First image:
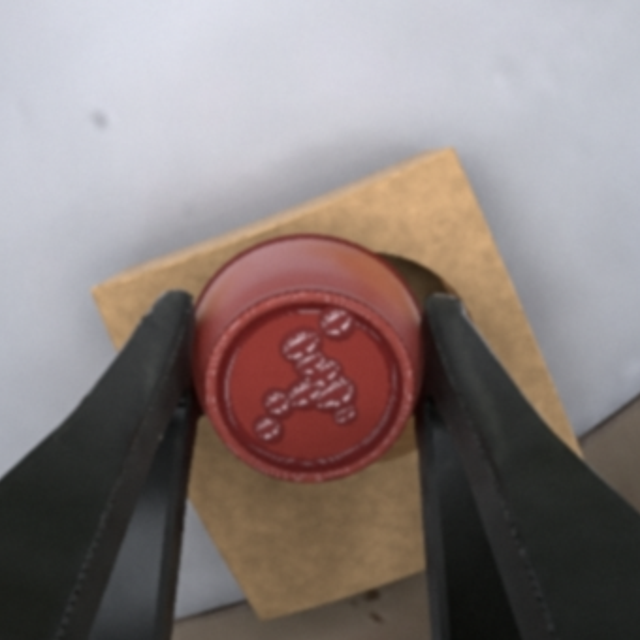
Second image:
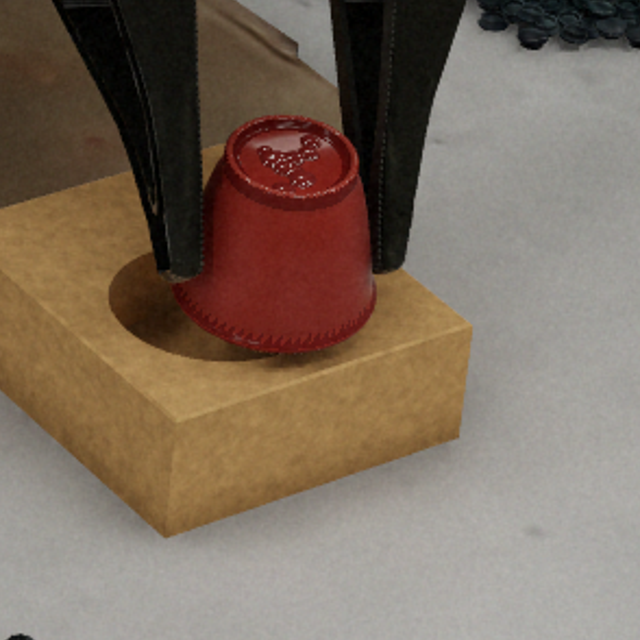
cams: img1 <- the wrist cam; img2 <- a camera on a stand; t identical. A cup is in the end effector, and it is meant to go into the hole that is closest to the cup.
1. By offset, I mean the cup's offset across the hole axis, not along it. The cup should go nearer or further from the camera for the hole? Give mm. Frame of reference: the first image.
Further, 6.1 mm.
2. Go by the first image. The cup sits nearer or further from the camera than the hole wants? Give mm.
Nearer, 6.1 mm.
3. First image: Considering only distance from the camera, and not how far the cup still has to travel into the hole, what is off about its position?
It is too close to the camera
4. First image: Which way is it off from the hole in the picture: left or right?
Left
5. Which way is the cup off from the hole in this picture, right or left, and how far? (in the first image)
Left, 8.7 mm
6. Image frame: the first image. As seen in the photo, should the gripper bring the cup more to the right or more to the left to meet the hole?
It should bring it more to the right.
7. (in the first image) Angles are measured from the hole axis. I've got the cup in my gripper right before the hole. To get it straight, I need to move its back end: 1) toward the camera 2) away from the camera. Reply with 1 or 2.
2
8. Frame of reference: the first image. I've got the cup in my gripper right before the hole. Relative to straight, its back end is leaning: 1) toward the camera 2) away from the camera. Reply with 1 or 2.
1
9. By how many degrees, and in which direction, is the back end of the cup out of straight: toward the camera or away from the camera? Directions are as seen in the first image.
6°, toward the camera
